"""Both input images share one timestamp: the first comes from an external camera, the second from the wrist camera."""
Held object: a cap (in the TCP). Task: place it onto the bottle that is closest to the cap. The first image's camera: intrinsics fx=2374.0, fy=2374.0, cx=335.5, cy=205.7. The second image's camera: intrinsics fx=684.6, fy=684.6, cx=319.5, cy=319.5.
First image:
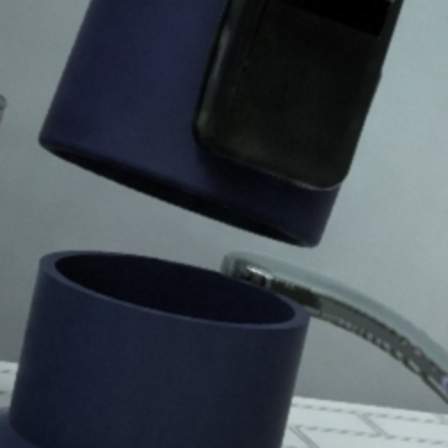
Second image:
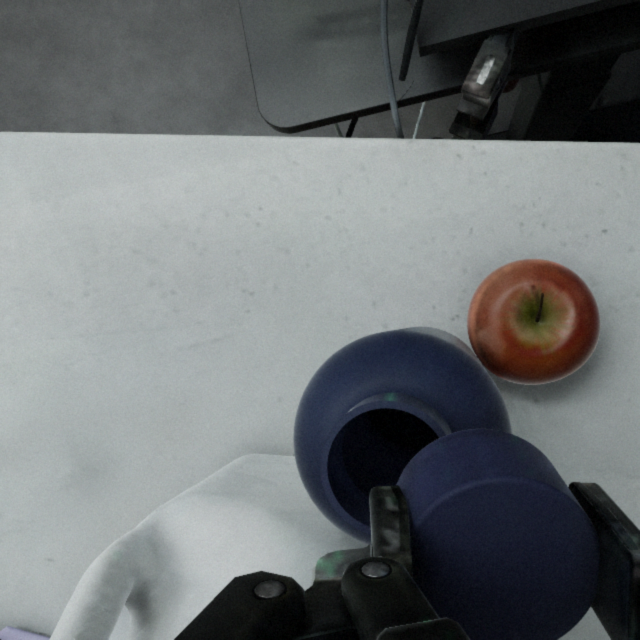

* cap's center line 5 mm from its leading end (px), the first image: (189, 164)
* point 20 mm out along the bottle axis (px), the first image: (207, 141)
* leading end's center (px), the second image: (477, 507)

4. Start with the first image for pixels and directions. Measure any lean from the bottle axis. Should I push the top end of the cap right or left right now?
Left
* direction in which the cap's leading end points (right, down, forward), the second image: [0.04, -0.22, 0.97]
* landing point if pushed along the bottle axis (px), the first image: (165, 252)

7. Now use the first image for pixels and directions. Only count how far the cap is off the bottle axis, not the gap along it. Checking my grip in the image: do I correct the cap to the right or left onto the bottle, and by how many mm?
Right, 2.5 mm

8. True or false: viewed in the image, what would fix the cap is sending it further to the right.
True
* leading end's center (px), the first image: (176, 197)
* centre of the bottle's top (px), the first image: (175, 288)
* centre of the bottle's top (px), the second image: (387, 469)
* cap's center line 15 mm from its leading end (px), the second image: (489, 539)
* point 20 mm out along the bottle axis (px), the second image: (379, 487)

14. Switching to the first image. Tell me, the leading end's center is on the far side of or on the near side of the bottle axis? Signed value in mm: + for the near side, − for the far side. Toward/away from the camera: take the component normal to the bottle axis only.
-23.9

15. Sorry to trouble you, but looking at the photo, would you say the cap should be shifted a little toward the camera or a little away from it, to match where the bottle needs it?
toward
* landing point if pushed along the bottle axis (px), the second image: (476, 499)
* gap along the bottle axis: 8.0 mm

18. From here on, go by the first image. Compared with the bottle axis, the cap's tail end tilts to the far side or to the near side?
far side

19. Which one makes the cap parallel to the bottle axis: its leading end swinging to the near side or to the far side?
far side

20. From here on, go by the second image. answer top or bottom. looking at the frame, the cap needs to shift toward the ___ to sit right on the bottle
top

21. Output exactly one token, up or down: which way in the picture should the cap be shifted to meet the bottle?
up
